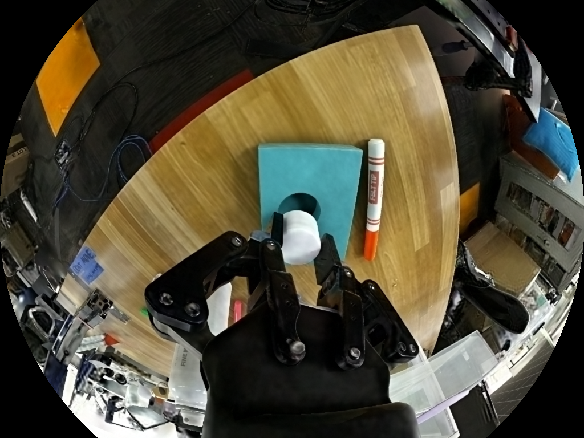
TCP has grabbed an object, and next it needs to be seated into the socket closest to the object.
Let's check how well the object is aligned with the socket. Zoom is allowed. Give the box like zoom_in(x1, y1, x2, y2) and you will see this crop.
zoom_in(240, 150, 340, 250)
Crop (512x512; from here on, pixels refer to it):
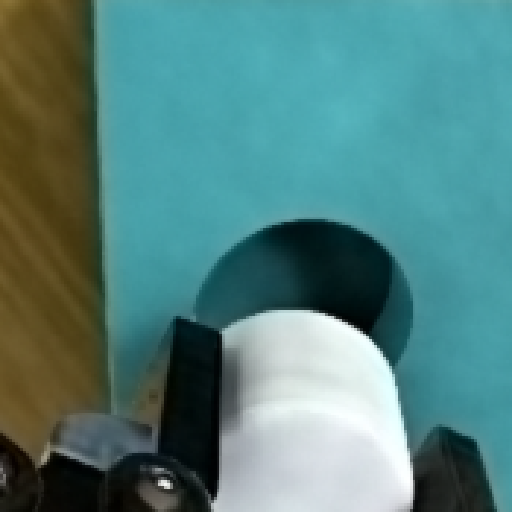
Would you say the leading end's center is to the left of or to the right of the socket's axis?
left
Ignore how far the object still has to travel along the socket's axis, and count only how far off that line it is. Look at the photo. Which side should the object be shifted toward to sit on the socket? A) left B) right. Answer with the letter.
B
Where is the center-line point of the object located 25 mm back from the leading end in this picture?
(294, 503)
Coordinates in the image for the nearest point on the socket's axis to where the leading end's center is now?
(313, 355)
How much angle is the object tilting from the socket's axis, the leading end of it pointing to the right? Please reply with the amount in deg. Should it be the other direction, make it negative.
5.8
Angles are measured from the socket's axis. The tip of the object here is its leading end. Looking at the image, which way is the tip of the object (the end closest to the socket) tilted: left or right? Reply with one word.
right
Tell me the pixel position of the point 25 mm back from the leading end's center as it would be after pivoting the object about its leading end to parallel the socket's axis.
(312, 500)
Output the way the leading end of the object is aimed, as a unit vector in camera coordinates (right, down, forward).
[-0.01, -0.51, 0.86]
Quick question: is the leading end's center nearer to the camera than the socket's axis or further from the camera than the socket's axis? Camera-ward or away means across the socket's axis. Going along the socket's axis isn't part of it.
further
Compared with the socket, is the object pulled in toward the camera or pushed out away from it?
Pushed out
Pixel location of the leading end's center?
(288, 404)
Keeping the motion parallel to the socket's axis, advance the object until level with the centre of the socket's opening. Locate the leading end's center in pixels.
(280, 371)
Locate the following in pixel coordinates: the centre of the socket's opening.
(303, 323)
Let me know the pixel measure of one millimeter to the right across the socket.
6.1
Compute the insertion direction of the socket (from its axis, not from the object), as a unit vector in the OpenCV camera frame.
[-0.11, -0.49, 0.86]
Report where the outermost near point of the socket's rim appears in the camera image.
(277, 224)
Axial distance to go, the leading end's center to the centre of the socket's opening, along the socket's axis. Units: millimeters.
11 mm
